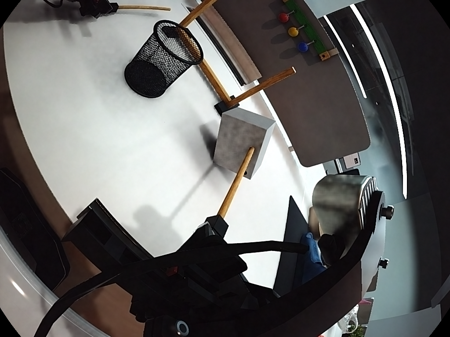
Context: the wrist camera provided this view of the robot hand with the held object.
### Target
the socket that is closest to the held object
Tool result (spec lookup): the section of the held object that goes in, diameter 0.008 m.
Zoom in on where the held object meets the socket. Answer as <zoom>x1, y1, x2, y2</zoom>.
<zoom>200, 90, 300, 190</zoom>
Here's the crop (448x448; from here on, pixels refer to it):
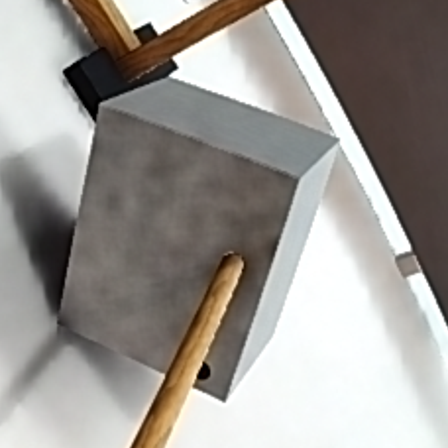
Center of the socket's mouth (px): (233, 264)
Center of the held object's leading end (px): (233, 261)
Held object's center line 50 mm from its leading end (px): (201, 332)
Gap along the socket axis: 2 mm
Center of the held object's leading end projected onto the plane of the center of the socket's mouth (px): (234, 260)
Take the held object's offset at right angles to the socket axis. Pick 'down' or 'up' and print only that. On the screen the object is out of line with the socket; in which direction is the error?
up
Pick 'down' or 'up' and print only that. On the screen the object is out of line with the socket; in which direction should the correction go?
down
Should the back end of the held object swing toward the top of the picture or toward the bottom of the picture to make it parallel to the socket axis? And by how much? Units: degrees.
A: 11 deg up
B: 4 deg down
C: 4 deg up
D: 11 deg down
C
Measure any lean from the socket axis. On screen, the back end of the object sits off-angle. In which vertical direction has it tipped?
Down
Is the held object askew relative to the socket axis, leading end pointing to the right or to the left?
Left
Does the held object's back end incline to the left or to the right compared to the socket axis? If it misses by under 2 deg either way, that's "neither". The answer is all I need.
Right
